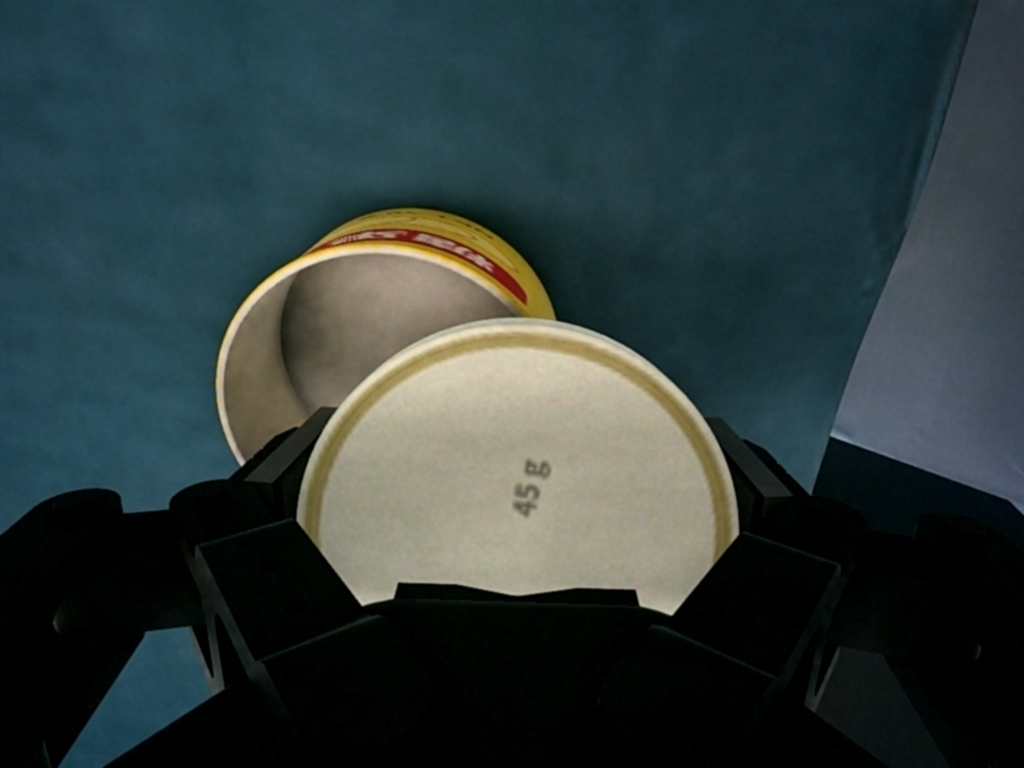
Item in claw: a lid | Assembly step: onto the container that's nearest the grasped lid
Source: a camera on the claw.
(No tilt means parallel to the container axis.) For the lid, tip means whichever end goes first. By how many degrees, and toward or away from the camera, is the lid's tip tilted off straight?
14 degrees, away from the camera.
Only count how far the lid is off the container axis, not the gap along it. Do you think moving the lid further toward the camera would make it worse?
No
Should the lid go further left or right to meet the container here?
left
